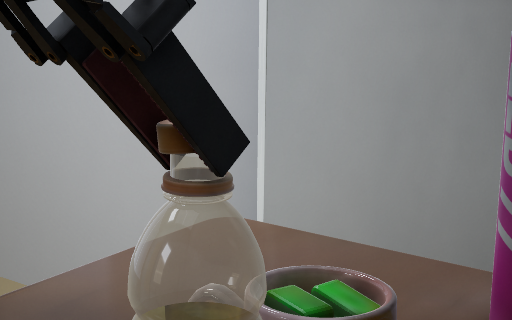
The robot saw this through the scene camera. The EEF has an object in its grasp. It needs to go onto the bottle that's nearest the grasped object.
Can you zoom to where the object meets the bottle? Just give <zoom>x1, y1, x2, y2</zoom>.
<zoom>110, 70, 260, 220</zoom>
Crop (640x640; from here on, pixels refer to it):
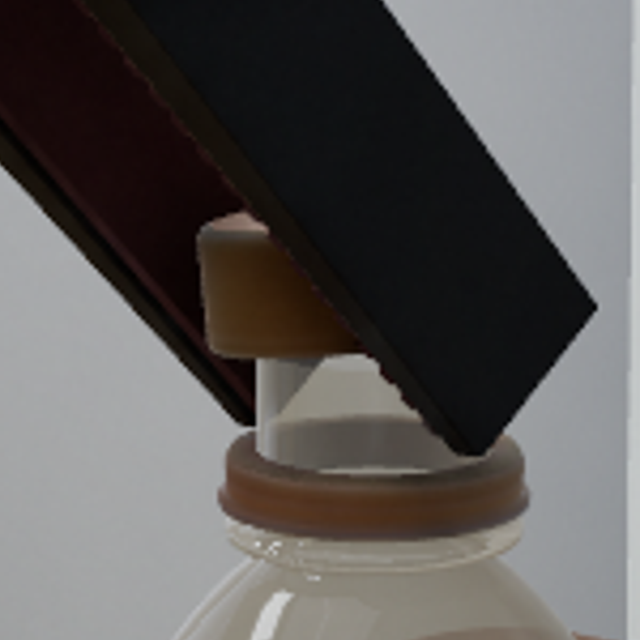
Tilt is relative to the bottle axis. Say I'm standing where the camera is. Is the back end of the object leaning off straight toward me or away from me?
Away
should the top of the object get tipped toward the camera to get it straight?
yes
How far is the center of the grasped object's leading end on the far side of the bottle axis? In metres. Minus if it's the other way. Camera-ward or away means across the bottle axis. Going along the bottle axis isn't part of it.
0.0034
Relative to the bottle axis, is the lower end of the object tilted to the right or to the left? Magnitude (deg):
7 deg right
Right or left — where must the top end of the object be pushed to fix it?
It must be pushed to the right.
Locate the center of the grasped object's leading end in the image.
(354, 332)
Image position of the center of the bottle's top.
(375, 446)
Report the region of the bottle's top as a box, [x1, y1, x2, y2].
[226, 414, 522, 482]
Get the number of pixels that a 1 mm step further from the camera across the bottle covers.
2.1
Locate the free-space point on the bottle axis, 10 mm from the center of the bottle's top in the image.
(375, 358)
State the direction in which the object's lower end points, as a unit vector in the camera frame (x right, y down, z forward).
[0.10, 0.98, 0.17]
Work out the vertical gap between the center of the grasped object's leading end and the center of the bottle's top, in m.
0.0123
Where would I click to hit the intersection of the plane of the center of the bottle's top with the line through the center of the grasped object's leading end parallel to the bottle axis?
(353, 439)
